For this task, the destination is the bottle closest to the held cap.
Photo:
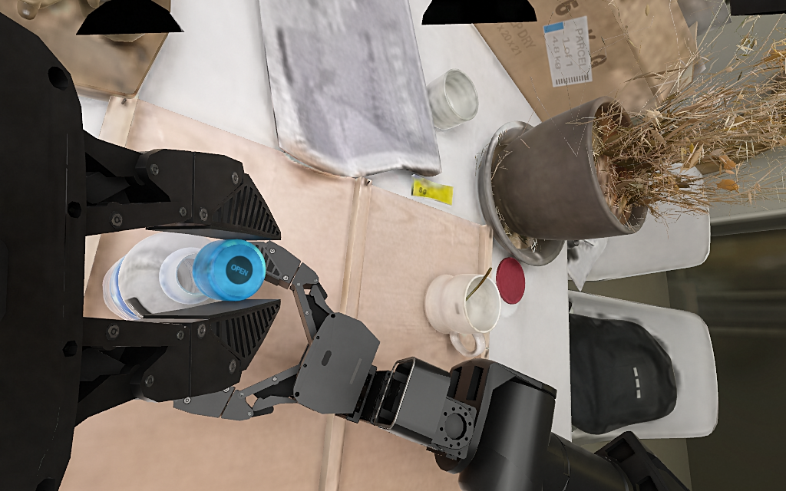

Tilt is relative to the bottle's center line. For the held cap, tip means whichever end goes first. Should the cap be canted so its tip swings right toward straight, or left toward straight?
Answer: Right

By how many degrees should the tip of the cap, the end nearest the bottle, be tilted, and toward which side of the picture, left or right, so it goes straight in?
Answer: 10° to the right

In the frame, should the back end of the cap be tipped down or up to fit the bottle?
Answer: up

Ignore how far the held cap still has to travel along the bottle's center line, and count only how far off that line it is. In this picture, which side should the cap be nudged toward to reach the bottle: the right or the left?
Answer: It should be nudged toward the left.

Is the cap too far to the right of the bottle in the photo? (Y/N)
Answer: Y

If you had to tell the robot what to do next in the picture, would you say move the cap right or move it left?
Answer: I'd say move it left.
